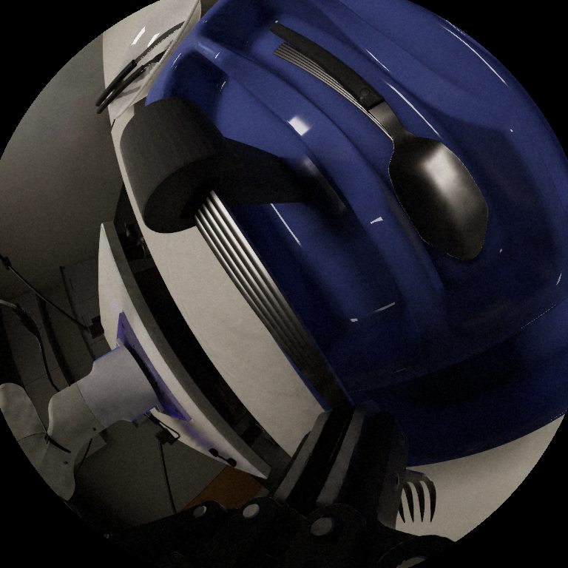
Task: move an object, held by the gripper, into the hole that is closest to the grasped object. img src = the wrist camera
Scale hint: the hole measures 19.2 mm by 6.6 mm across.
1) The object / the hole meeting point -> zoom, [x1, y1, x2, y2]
[110, 130, 340, 360]
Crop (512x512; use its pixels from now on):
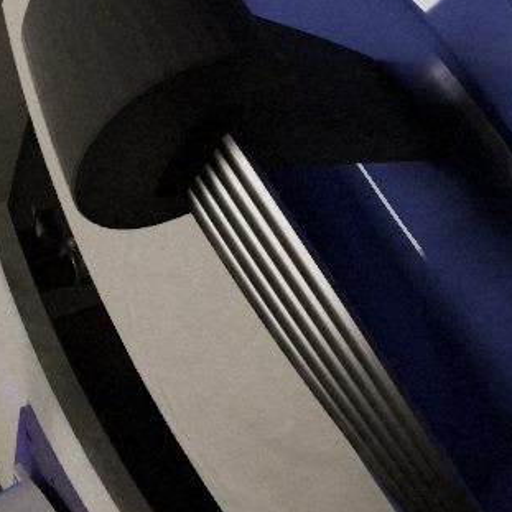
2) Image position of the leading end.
(202, 162)
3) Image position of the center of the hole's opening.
(193, 153)
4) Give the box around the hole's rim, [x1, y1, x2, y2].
[154, 104, 243, 197]
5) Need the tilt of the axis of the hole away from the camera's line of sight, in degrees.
59°
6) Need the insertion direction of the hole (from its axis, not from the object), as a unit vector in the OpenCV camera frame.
[-0.53, -0.85, 0.00]
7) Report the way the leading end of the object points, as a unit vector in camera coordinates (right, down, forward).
[-0.57, -0.82, -0.01]
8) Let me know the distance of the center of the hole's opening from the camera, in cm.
6.9 cm
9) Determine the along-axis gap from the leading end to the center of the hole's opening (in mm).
1.7 mm
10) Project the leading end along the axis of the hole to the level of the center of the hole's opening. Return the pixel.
(198, 153)
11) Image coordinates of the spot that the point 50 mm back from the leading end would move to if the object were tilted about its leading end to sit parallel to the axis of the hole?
(396, 481)
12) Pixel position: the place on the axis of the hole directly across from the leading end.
(198, 162)
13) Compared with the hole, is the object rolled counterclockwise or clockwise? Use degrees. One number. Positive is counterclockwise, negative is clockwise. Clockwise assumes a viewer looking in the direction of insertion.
0
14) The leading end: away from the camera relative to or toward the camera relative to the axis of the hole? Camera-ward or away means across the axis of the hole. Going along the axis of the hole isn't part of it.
away
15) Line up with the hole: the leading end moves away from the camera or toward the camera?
toward
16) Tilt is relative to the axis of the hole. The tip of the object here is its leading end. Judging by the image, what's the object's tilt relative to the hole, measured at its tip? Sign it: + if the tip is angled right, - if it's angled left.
-3°
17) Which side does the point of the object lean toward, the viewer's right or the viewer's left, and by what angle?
The viewer's left, 3°
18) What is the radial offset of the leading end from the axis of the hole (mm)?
0.9 mm
